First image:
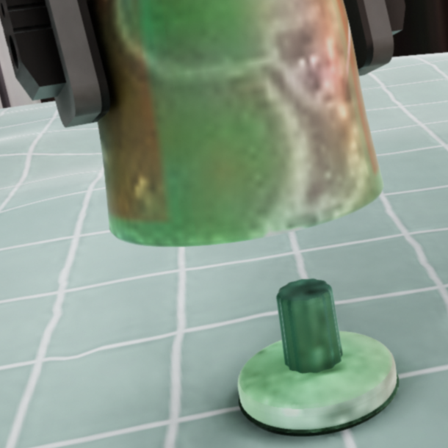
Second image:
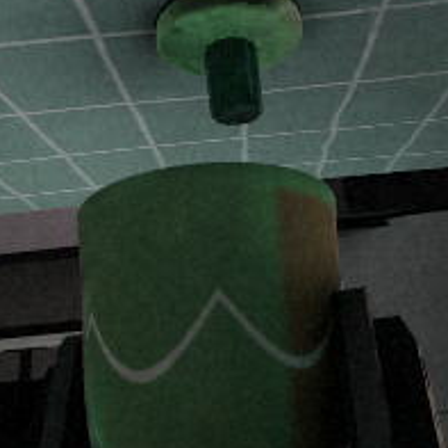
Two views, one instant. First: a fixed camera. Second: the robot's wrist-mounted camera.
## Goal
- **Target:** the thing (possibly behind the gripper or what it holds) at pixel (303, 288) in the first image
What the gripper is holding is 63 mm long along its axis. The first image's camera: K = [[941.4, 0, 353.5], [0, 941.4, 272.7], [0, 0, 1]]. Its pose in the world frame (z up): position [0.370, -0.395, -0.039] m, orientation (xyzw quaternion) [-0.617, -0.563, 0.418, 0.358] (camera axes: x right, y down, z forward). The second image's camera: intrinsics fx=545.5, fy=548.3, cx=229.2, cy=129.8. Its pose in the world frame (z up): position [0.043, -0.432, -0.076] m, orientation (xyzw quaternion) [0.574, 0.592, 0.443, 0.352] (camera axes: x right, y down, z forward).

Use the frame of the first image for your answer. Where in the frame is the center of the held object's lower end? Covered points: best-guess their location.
(248, 207)
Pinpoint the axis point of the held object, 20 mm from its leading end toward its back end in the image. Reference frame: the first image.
(233, 117)
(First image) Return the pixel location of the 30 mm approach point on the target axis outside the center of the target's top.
(284, 165)
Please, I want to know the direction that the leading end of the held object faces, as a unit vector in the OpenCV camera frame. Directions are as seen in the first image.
[0.13, 0.95, 0.30]
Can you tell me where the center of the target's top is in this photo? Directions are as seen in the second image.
(237, 117)
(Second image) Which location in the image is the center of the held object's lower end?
(207, 212)
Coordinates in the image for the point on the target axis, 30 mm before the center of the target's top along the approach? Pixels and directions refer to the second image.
(249, 238)
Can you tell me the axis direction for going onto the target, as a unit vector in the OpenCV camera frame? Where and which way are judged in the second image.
[-0.09, -0.93, 0.36]
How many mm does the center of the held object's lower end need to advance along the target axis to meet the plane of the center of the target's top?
22 mm
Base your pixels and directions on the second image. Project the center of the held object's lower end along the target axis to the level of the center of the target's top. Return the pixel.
(200, 125)
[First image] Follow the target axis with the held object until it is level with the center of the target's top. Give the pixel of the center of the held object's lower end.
(264, 299)
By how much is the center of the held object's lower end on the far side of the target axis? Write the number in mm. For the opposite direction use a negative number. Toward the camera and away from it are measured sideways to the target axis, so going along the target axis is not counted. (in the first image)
-3
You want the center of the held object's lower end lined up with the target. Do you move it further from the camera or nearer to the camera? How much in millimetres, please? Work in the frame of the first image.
3 mm further
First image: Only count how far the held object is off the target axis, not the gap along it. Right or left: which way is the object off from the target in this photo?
It's off to the left.
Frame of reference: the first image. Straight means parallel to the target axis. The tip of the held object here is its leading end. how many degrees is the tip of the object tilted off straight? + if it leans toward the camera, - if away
+6°
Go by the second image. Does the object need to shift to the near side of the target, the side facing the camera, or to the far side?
near
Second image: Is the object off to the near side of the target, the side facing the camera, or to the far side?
far
